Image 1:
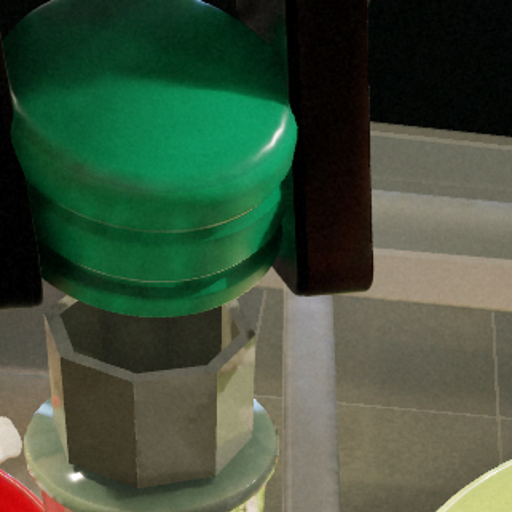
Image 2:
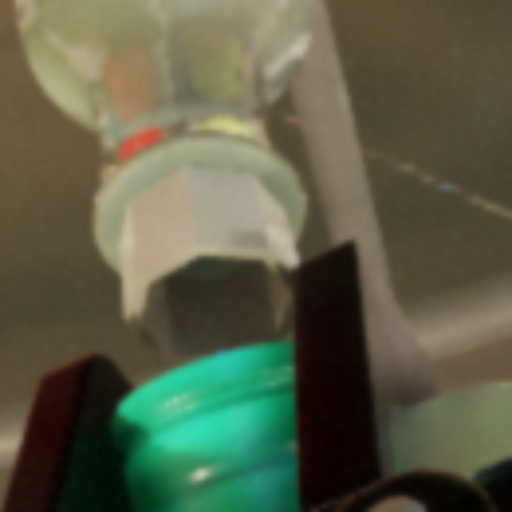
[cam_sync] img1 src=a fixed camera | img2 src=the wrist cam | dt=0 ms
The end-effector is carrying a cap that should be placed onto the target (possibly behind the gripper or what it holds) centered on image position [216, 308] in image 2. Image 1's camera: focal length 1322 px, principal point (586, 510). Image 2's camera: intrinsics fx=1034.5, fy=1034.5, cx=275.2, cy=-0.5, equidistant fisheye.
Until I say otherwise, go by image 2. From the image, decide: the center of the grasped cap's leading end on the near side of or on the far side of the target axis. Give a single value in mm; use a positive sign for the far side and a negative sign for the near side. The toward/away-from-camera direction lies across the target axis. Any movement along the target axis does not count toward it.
-0.1

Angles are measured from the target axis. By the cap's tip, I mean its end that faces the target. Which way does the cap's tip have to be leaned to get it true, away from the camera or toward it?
Away

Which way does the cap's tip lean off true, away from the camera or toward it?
Toward

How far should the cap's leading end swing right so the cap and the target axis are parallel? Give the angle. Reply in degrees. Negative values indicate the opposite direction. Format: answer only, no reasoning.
+6

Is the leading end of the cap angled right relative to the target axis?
no
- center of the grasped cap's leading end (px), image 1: (147, 213)
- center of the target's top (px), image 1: (151, 323)
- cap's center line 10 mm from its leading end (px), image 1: (149, 136)
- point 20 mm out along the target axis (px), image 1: (146, 139)
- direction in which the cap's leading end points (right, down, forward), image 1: [-0.29, 0.50, 0.82]
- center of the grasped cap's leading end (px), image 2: (231, 394)
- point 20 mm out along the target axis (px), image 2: (242, 453)
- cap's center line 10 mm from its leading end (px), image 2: (258, 483)
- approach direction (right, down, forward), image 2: [-0.17, -0.50, 0.85]
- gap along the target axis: 12.4 mm
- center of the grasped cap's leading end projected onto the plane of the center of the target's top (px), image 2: (215, 308)
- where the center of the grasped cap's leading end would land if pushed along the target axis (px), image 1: (151, 323)
